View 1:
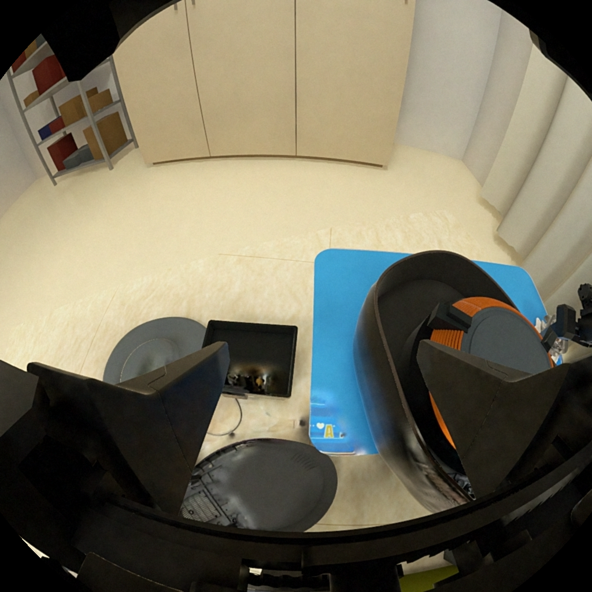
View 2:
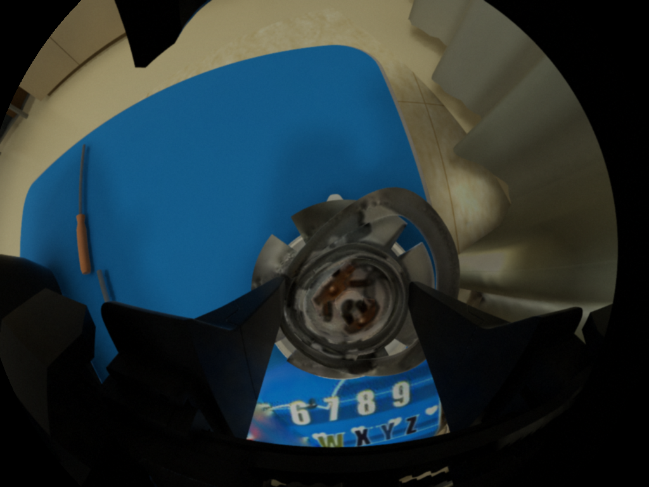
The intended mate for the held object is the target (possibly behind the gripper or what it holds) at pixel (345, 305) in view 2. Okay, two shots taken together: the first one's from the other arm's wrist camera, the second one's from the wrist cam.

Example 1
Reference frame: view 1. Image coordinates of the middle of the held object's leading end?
(552, 335)
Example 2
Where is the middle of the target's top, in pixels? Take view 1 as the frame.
(546, 344)
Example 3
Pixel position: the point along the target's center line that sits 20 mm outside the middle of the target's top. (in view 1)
(551, 340)
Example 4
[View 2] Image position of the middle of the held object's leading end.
(345, 296)
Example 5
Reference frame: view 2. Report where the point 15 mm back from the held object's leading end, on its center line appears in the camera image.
(348, 304)
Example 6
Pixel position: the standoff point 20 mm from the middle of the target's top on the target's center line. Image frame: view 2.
(348, 310)
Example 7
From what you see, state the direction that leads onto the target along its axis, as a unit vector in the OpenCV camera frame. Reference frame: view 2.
[0.00, 0.11, 0.99]
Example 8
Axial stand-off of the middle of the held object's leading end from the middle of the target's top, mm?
Hard to tell at this size: probably 20 to 36 mm. A closer look would settle it.
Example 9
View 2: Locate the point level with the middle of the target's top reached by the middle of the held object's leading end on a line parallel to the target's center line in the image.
(341, 291)
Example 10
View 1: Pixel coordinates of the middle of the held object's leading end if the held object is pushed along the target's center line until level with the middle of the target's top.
(545, 341)
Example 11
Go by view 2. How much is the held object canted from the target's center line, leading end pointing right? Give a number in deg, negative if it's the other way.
0
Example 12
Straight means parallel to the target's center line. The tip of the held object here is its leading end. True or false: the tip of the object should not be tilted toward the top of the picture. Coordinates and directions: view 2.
True
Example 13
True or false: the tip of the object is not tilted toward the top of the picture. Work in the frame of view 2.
False
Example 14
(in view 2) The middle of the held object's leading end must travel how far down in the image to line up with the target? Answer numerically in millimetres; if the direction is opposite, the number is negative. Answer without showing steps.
9
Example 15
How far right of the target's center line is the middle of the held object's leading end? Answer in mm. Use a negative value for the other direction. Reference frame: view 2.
-2
